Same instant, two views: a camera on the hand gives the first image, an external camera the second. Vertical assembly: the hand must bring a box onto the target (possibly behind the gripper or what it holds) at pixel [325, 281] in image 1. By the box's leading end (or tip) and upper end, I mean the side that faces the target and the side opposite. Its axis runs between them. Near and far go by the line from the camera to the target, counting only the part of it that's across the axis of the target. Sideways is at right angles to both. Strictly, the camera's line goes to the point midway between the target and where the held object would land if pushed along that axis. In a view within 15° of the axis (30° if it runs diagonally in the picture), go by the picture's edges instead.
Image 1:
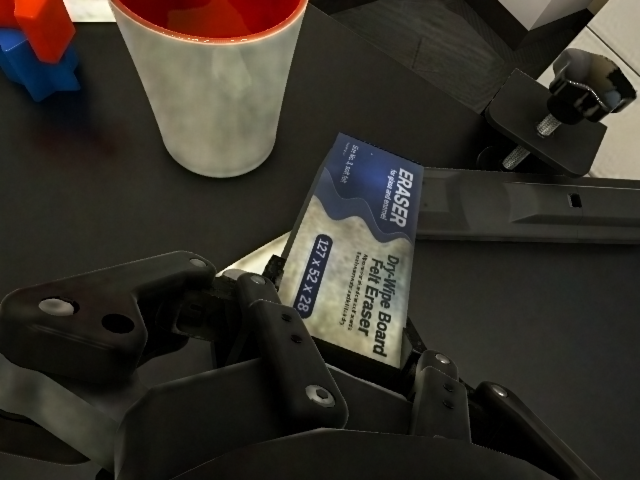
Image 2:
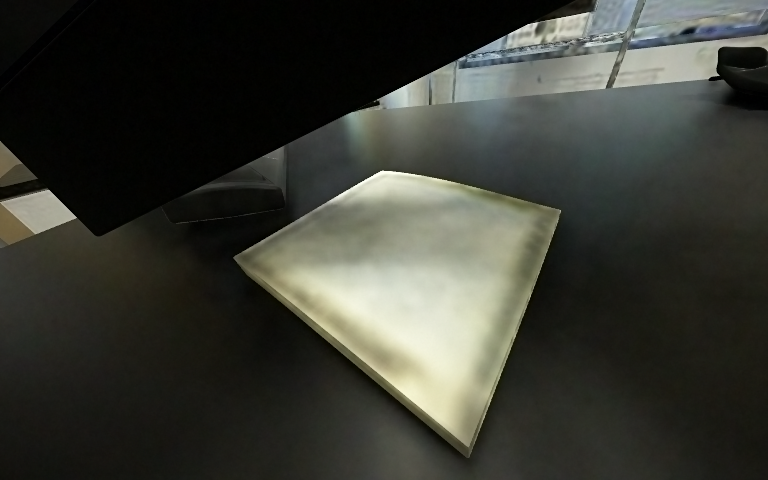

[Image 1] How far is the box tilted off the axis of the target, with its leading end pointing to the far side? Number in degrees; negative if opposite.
-16

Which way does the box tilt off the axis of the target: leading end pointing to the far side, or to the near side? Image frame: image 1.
near side

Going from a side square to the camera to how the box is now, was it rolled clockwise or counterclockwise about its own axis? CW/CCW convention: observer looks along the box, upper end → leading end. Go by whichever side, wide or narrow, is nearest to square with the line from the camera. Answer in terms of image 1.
counterclockwise
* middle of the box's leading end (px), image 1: [338, 259]
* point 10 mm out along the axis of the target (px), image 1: [328, 275]
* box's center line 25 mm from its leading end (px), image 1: [355, 227]
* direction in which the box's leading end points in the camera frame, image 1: [-0.29, 0.62, 0.73]
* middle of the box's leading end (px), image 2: [349, 110]
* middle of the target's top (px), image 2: [371, 218]
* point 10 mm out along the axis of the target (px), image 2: [366, 191]
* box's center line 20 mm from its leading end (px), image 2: [307, 14]
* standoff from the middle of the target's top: 0.0331 m
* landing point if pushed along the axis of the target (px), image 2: [370, 218]
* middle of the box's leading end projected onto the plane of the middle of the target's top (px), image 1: [325, 281]

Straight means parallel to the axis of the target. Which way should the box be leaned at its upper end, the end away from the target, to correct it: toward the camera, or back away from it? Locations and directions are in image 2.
Toward the camera

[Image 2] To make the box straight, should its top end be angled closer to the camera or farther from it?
It should be angled closer to the camera.
